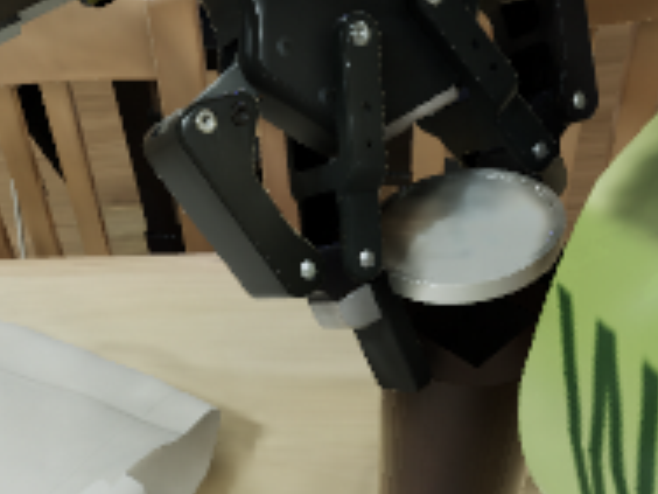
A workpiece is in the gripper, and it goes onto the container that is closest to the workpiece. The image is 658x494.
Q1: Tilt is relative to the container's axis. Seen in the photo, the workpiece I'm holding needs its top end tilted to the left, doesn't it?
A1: No

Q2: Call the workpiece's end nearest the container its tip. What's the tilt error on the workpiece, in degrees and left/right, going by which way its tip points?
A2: 5° right

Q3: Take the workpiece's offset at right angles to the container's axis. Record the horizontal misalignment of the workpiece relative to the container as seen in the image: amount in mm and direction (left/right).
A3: 6 mm left

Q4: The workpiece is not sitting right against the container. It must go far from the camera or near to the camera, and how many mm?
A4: Near to the camera, by 8 mm.

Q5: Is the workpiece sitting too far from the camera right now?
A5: Yes

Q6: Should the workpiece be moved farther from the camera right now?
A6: No

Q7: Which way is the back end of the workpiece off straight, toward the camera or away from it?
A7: Away from the camera, by 4°.

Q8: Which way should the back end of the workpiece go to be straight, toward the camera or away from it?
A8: Toward the camera, by 4°.
